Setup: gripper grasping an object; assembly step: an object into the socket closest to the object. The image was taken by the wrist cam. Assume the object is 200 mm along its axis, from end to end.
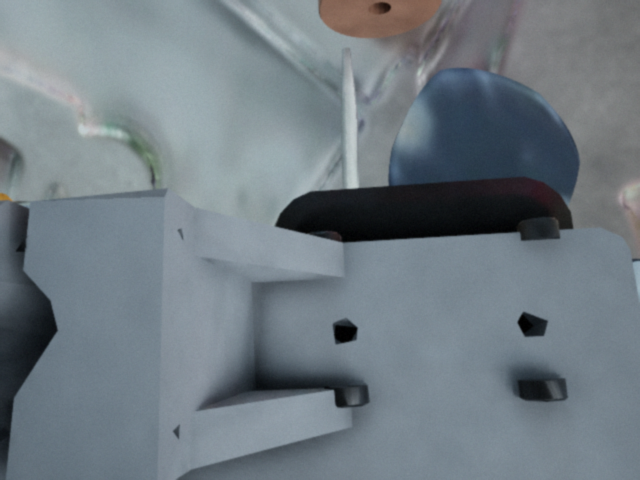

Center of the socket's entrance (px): [379, 8]
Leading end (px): [346, 49]
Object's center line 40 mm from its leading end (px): [350, 162]
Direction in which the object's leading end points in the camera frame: [-0.03, -1.00, 0.02]
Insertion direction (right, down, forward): [-0.04, -0.99, 0.09]
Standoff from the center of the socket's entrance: 9.1 mm
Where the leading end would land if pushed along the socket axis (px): [344, 24]
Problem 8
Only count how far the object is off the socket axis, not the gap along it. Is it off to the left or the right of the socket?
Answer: left
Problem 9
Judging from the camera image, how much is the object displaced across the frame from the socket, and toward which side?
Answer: 12.1 mm toward the left
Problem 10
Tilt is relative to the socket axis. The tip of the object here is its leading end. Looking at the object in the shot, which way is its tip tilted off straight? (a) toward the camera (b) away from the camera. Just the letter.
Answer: a
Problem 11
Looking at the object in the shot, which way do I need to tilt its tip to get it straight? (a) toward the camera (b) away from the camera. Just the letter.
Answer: b
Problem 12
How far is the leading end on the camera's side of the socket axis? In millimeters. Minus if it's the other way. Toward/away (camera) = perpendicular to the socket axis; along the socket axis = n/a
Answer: -7.8
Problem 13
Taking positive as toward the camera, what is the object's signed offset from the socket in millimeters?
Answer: -7.8 mm
